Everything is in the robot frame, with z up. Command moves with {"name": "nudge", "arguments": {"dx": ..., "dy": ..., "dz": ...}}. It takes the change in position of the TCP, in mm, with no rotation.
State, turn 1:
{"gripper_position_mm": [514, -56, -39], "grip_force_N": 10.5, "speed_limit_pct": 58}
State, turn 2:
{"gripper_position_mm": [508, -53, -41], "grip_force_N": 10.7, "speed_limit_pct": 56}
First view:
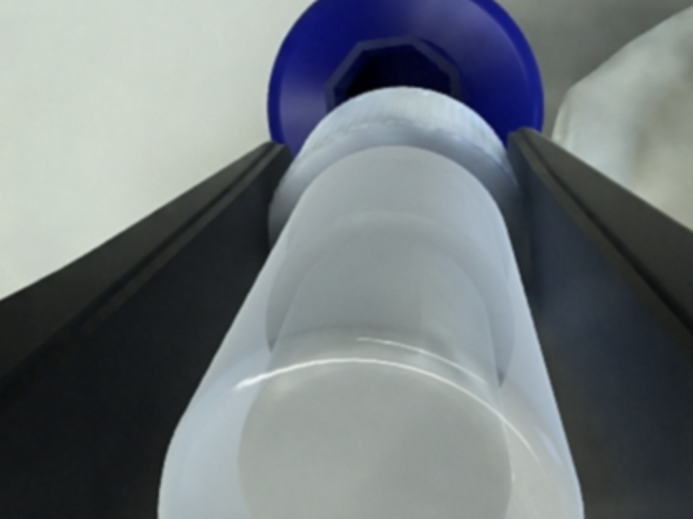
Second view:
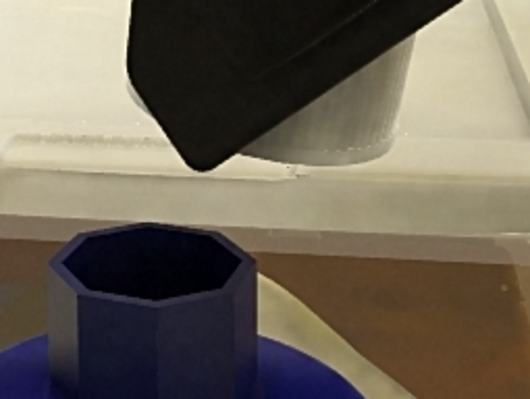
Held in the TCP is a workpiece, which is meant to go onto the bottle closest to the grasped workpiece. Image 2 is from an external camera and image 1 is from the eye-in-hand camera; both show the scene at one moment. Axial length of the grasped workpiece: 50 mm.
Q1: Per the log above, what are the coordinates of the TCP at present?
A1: [508, -53, -41]
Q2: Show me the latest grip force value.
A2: 10.7 N
